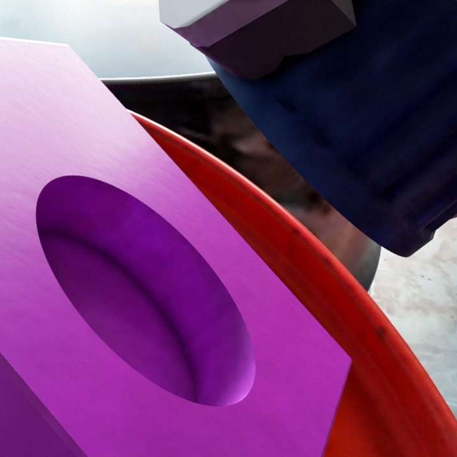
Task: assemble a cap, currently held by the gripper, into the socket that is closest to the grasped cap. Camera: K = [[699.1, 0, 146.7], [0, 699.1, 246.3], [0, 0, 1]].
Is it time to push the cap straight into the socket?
Yes. It's lined up and straight, so slide it straight in.
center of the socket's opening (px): (153,281)
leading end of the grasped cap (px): (306,136)
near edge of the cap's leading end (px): (283,157)
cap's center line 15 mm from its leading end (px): (383,66)
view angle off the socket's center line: 64°
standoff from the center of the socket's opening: 36.9 mm
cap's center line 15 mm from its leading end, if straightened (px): (382,65)
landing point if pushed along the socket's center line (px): (152,279)
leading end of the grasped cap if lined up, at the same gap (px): (308,137)
